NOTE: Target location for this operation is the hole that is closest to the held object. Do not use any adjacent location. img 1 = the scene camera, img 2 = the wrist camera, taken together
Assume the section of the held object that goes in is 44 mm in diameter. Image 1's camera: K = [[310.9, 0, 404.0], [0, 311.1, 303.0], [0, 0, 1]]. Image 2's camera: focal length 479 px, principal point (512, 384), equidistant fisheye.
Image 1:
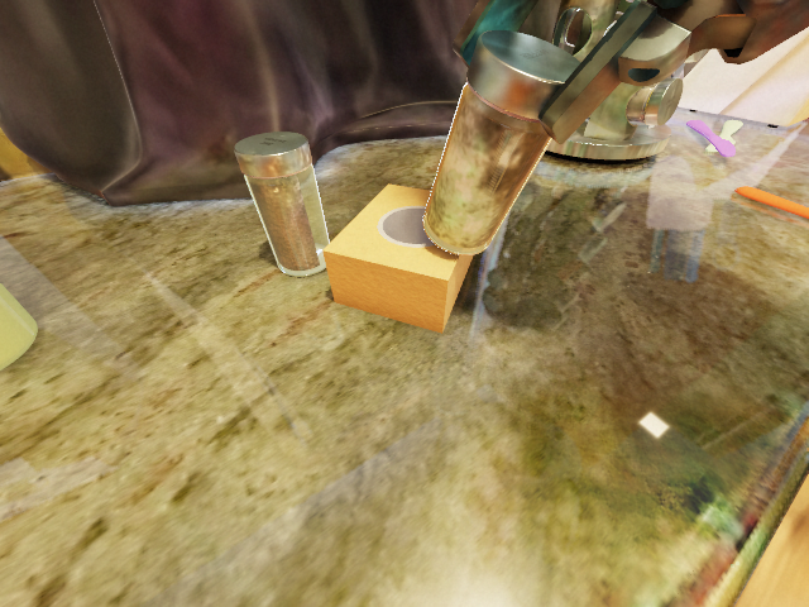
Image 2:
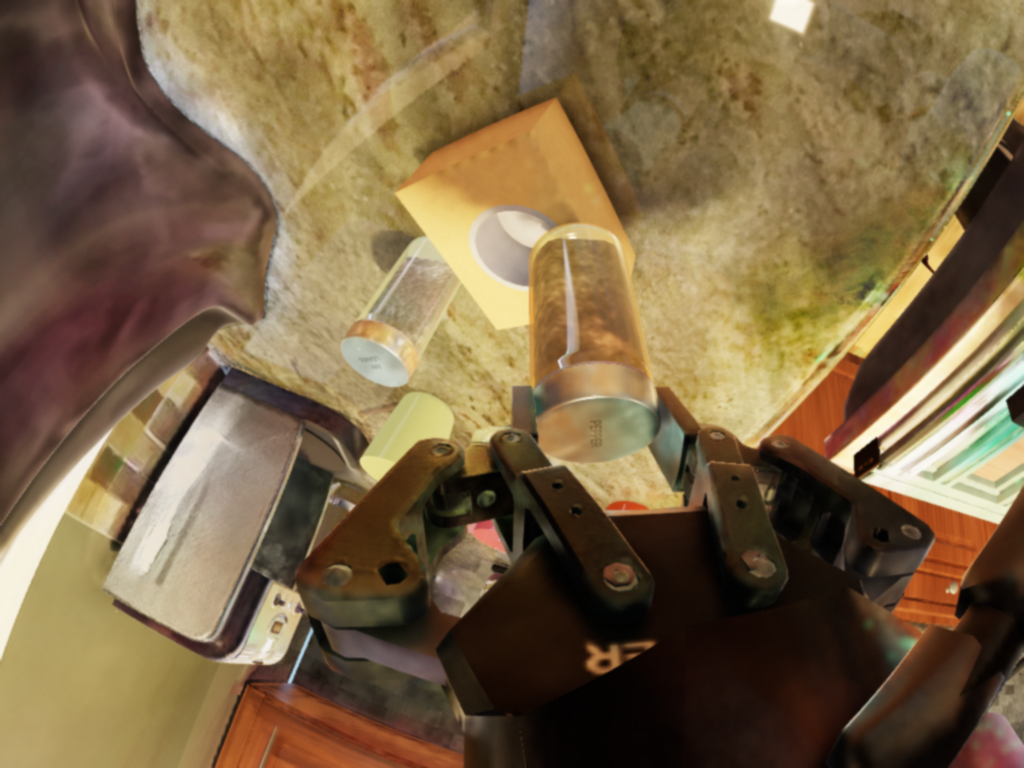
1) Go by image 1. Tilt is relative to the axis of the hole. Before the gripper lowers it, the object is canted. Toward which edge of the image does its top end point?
Right
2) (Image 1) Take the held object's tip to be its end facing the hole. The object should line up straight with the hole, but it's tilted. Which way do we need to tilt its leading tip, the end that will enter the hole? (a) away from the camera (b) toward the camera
b
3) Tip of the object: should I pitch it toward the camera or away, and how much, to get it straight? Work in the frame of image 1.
Toward, 11.4°
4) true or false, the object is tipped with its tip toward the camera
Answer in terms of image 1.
false
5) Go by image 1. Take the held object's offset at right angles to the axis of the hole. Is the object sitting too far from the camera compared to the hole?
No
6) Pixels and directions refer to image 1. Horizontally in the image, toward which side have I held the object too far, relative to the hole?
The right.
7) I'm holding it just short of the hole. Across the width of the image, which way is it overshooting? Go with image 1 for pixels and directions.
To the right.
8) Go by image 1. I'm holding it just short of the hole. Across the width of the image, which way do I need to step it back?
To the left.
